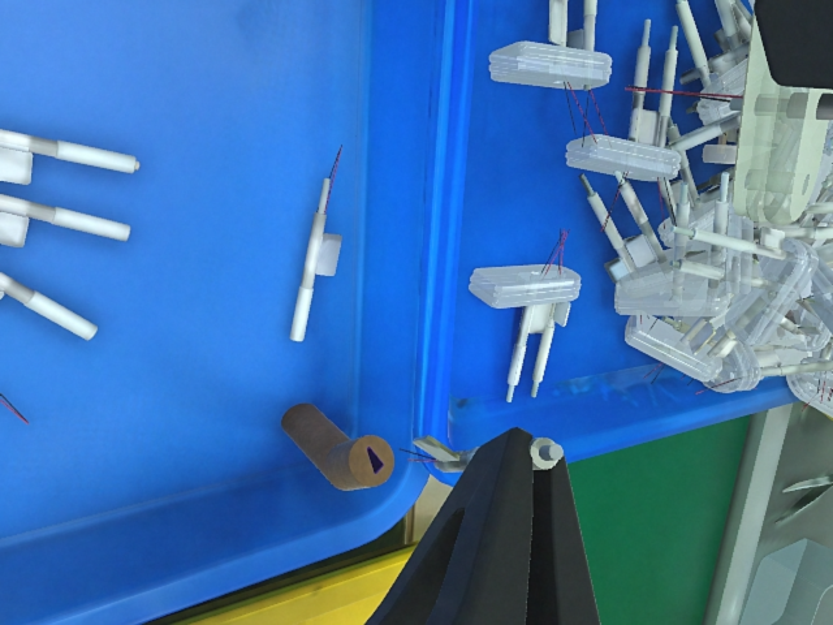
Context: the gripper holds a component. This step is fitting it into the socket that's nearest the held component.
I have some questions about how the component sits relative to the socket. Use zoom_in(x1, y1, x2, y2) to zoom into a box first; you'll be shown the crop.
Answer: zoom_in(310, 360, 500, 550)
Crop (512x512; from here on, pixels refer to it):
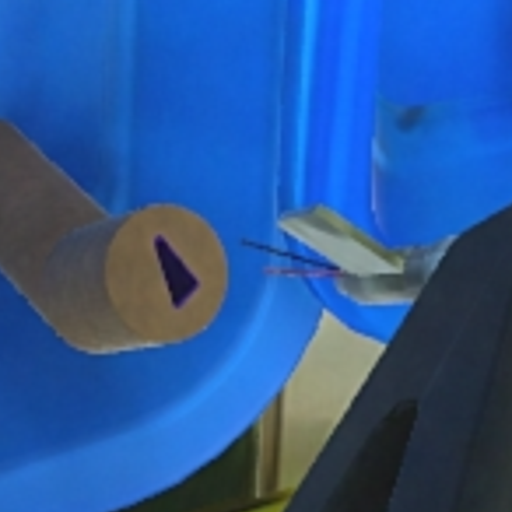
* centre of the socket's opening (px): (168, 272)
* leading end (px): (252, 256)
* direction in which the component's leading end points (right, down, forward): [-0.28, 0.26, 0.92]
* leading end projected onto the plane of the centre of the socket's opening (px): (146, 280)
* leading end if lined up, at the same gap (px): (275, 247)

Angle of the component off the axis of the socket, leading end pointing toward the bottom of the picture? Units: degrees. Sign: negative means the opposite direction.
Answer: -0.8

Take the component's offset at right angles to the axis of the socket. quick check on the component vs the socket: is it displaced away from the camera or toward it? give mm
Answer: toward the camera, 2.9 mm

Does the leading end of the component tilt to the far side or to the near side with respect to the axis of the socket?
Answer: far side

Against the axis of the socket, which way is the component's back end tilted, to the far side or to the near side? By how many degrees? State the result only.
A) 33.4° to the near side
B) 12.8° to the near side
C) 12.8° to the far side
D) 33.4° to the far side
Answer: B
